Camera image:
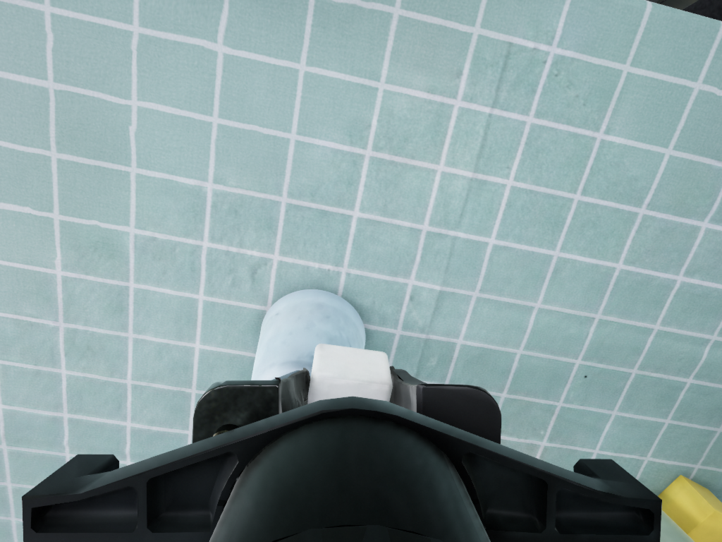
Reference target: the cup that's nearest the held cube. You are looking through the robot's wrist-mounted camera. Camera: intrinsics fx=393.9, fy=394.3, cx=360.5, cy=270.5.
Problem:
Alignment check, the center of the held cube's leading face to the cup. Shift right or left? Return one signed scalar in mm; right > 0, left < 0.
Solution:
-21.4

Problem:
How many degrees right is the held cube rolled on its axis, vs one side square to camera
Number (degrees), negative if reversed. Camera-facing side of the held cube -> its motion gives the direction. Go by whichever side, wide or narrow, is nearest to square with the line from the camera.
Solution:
9

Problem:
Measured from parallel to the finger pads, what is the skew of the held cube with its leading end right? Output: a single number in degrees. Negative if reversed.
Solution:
0

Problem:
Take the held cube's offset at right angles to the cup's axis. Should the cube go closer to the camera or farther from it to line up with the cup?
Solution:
Farther

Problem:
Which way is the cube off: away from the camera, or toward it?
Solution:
toward

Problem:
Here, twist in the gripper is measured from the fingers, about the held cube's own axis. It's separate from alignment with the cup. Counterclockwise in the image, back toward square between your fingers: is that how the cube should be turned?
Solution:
Yes

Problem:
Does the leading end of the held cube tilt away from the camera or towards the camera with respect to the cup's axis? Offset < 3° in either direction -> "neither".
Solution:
neither

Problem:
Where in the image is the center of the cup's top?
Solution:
x=300, y=412

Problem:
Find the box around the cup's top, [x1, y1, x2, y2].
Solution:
[249, 368, 350, 452]

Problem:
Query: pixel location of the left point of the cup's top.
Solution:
x=248, y=408

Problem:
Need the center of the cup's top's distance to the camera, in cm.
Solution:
22.6 cm

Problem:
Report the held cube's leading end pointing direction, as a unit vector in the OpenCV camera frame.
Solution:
[-0.03, -0.33, 0.94]

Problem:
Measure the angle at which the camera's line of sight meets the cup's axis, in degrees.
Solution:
39°

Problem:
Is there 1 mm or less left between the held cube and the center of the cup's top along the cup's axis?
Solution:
no

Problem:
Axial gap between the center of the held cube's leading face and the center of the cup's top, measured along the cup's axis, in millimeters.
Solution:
14.8 mm

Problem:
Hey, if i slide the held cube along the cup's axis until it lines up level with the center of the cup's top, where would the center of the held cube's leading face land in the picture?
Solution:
x=346, y=360

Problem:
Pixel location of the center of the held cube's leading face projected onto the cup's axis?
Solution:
x=296, y=432
